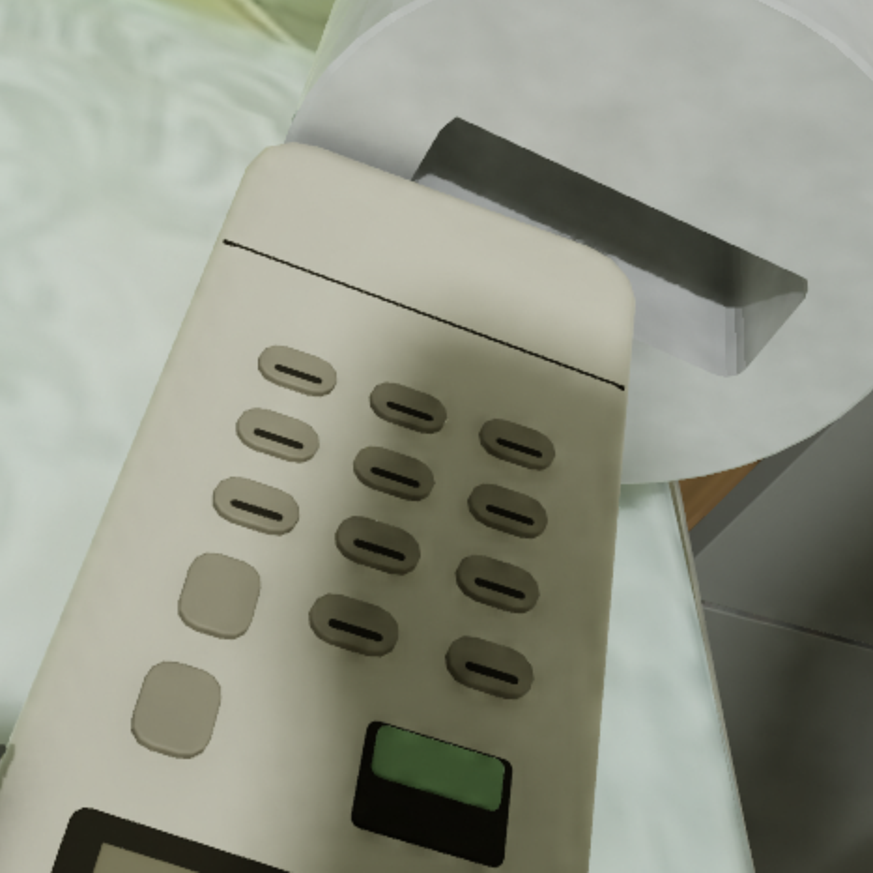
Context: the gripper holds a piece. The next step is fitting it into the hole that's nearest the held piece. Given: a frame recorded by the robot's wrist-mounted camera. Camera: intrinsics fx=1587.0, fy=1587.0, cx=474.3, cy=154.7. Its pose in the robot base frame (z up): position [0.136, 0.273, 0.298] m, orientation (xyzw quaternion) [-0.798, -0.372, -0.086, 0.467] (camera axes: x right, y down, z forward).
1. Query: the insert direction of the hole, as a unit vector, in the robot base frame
[-0.48, 0.88, 0.00]
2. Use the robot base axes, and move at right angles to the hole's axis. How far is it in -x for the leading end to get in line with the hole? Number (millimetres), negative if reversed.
-19.0
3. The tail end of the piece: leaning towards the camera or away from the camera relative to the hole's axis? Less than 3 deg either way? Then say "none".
none
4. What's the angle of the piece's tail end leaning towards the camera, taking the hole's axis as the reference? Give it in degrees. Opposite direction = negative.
-1
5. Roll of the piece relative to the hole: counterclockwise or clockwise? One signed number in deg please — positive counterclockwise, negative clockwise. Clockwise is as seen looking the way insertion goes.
+6
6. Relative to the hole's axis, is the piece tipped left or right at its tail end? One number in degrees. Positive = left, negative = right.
+1
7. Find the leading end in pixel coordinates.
[433, 240]
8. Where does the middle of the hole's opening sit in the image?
[599, 254]
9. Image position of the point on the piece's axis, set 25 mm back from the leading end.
[404, 360]
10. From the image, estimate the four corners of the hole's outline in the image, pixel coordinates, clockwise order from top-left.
[450, 113], [817, 283], [733, 383], [383, 226]
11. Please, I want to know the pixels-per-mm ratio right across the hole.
7.0
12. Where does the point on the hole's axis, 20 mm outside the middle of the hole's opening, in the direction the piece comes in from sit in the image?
[592, 349]
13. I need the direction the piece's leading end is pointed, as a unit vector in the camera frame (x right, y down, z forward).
[0.13, -0.58, 0.80]
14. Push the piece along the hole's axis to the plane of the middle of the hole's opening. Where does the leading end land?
[434, 232]
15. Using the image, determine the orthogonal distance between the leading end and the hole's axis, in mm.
23.8
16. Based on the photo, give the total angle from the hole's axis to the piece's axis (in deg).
1
